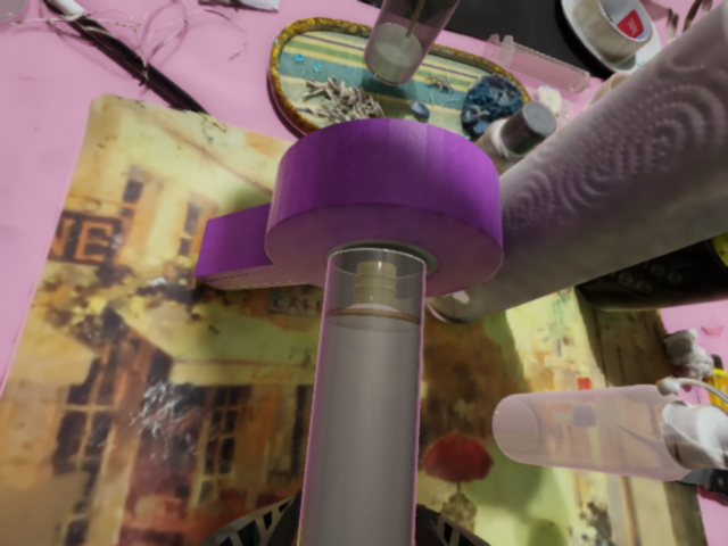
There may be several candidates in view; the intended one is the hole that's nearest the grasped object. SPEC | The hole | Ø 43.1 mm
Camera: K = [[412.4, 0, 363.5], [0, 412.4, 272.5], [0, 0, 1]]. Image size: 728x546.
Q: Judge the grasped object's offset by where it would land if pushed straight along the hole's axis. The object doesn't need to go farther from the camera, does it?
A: Yes, it does.

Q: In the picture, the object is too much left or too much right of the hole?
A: Too much left

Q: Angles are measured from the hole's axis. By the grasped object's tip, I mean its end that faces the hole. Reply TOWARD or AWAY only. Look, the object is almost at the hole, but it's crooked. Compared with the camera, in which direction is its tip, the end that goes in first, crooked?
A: TOWARD
